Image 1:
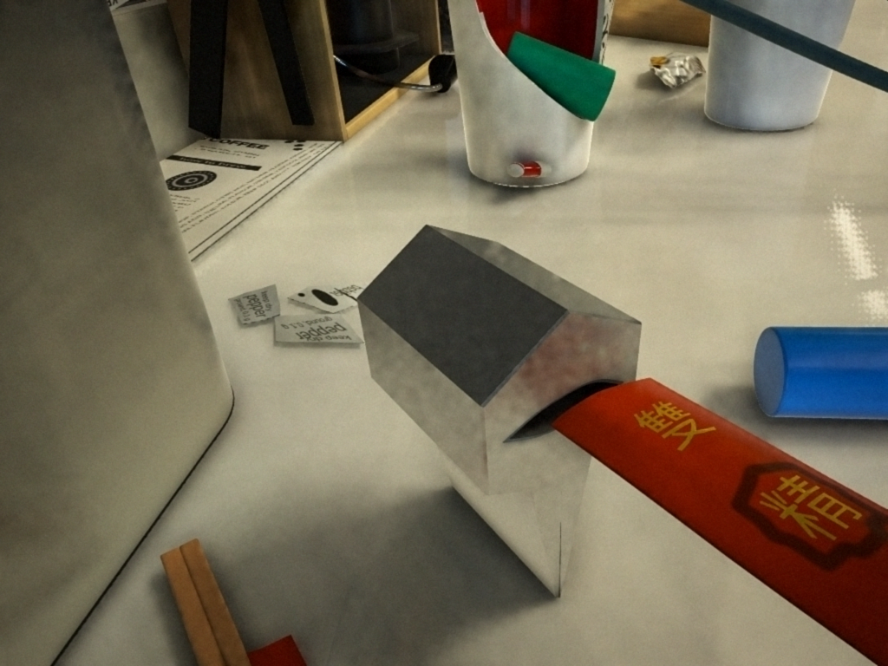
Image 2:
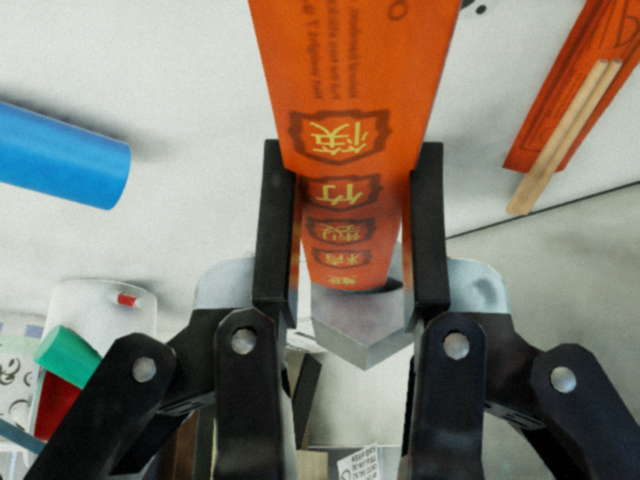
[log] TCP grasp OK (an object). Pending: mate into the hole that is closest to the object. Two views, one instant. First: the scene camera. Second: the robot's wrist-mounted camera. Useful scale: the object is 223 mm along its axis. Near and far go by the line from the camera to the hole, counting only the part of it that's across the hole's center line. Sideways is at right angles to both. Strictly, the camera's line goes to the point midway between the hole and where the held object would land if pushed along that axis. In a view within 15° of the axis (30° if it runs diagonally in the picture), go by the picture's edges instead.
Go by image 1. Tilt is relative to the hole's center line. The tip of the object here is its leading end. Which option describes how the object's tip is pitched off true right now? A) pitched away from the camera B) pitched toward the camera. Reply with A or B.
A
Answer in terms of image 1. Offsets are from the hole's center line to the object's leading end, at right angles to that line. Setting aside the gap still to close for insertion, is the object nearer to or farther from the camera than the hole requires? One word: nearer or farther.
farther
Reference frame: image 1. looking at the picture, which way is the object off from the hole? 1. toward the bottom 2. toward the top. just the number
2
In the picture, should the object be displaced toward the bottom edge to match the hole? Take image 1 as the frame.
Yes
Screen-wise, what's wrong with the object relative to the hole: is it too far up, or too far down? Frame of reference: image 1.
It's too far up on the screen.
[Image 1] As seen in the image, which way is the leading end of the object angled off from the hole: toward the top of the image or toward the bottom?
bottom
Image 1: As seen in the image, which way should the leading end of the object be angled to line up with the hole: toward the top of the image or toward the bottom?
top
